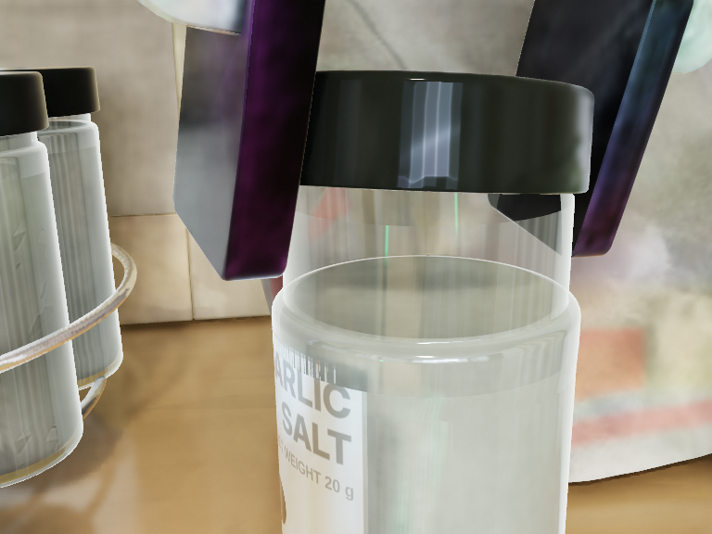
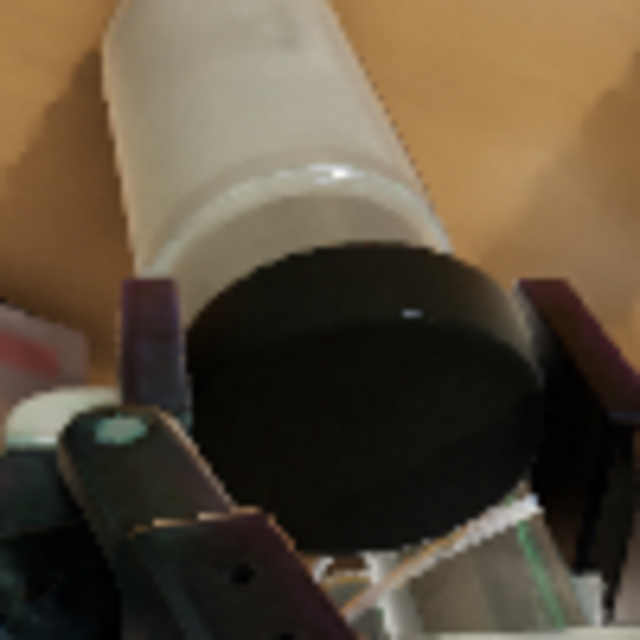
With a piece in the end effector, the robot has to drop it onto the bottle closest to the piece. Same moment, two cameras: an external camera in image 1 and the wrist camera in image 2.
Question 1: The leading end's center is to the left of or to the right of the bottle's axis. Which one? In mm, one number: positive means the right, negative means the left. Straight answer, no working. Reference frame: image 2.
3

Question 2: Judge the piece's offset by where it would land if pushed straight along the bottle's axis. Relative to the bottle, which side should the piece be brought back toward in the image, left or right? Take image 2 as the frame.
Left

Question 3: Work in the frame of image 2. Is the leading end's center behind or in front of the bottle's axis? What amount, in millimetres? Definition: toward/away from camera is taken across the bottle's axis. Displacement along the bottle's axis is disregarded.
0 mm

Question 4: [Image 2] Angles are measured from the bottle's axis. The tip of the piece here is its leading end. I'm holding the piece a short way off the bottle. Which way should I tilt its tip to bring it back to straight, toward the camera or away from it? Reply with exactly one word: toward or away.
away

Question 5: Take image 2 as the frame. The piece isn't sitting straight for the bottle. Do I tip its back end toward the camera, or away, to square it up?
Toward

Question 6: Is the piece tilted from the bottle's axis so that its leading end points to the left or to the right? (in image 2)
Right

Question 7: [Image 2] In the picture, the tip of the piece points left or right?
right
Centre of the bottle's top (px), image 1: [423, 290]
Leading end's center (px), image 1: [411, 184]
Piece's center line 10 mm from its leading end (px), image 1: [414, 107]
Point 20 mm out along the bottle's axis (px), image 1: [425, 148]
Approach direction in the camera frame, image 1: [0.02, 0.96, 0.28]
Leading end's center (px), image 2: [352, 376]
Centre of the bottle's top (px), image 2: [304, 307]
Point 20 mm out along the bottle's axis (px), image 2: [336, 407]
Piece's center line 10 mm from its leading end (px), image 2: [361, 436]
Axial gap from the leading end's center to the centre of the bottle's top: 16 mm
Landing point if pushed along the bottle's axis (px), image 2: [326, 299]
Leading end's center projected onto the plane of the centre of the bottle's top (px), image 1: [410, 296]

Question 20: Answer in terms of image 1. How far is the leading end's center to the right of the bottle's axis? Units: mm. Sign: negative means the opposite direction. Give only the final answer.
-2

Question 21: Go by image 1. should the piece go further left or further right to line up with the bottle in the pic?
further right

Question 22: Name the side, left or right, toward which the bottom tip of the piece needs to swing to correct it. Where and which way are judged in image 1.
right
